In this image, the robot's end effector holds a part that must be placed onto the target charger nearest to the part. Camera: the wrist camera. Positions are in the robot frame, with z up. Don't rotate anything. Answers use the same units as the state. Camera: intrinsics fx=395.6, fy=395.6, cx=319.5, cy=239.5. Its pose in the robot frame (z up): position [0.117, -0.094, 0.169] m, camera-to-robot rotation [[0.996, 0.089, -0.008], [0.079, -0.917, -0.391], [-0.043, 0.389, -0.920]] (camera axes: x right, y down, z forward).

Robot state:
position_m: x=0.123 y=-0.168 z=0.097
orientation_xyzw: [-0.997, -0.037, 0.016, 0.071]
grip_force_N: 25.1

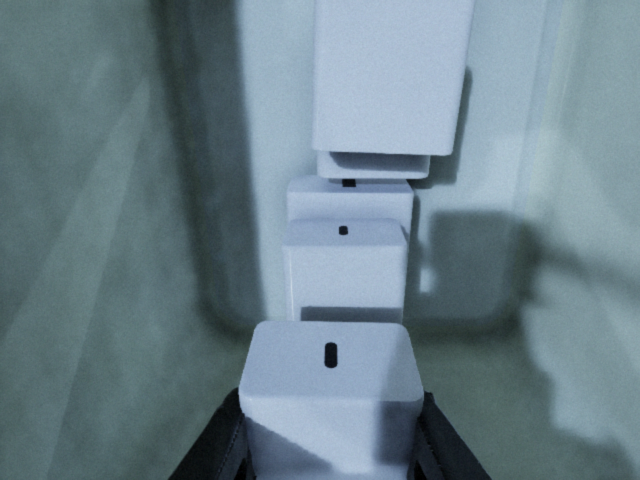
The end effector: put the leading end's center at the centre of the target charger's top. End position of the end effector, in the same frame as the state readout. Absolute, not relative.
x=0.126 y=-0.158 z=0.073
